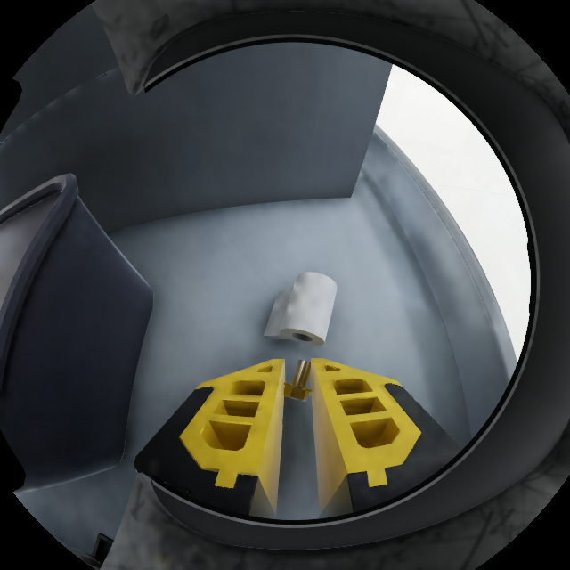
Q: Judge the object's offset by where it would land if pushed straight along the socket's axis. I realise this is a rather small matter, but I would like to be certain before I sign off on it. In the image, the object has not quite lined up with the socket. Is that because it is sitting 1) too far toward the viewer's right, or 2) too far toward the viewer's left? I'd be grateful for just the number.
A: 1

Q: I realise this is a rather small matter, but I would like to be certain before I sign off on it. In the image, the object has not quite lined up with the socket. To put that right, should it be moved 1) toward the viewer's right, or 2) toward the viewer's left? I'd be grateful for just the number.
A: 2

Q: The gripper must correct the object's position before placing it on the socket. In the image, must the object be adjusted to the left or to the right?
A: To the left
